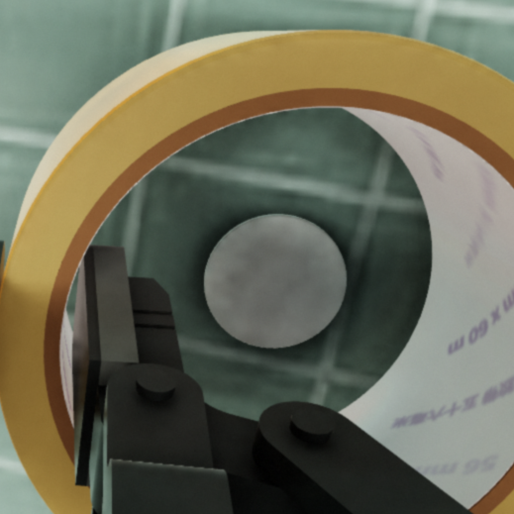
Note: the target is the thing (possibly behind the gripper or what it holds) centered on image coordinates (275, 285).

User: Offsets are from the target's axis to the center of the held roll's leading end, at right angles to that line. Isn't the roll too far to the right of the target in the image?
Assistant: No

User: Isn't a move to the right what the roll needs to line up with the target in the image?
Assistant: Yes

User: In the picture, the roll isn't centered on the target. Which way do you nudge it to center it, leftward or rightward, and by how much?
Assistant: Rightward, 7 mm

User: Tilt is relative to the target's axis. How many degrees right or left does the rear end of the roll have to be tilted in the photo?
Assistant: 5.7° left.

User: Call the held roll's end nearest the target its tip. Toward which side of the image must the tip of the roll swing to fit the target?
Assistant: Right

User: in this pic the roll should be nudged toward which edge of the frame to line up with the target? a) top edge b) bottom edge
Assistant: b

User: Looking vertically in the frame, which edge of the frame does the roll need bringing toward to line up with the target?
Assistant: The bottom edge
